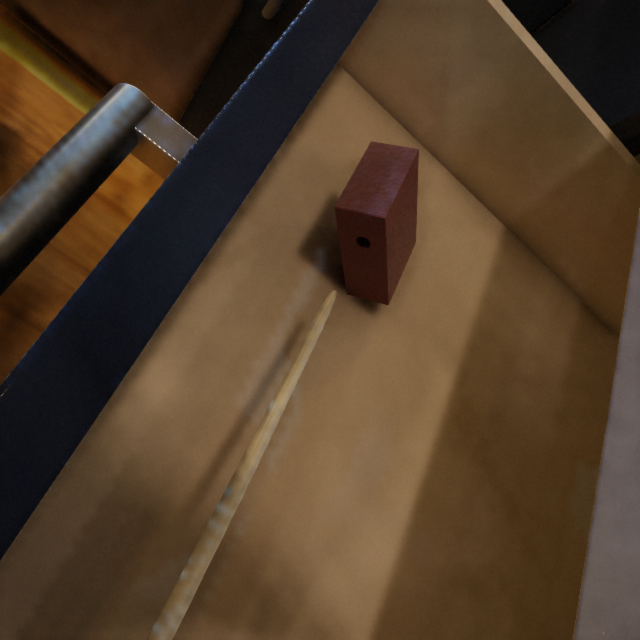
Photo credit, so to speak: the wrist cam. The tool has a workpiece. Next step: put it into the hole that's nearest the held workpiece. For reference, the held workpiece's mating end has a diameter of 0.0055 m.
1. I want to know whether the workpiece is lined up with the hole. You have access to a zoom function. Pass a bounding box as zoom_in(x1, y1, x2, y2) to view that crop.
zoom_in(270, 210, 410, 350)
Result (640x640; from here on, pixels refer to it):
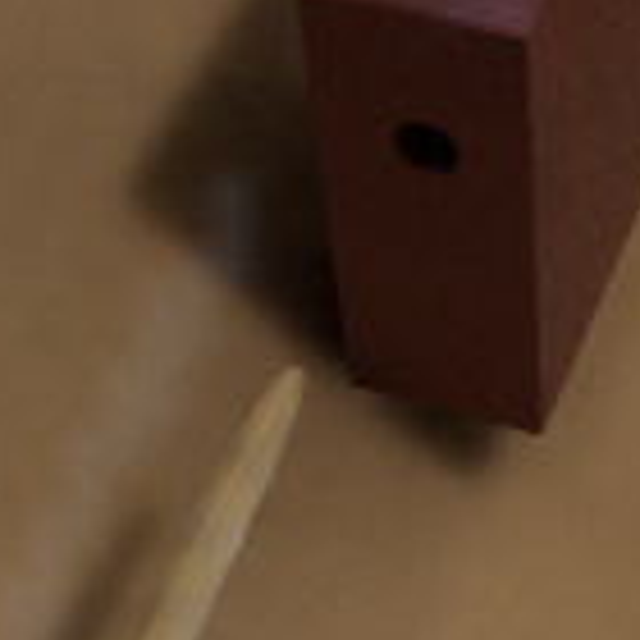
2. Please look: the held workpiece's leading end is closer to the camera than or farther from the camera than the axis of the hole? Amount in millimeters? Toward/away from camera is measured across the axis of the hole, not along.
farther, 3.8 mm
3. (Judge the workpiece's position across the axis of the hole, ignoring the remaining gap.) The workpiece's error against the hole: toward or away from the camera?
Away
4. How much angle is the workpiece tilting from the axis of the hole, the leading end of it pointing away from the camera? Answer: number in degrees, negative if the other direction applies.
16.1
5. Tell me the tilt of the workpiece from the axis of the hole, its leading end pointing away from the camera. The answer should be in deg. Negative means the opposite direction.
16.1
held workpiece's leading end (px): [295, 372]
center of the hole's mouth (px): [426, 147]
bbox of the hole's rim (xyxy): [393, 122, 459, 172]
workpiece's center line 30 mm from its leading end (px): [205, 550]
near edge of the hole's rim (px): [436, 127]
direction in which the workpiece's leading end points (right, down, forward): [0.32, -0.63, 0.70]
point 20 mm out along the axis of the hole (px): [361, 277]
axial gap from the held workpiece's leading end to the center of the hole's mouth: 32.4 mm
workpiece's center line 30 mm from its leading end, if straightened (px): [184, 592]
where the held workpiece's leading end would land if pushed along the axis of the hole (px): [403, 159]
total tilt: 16.1 degrees
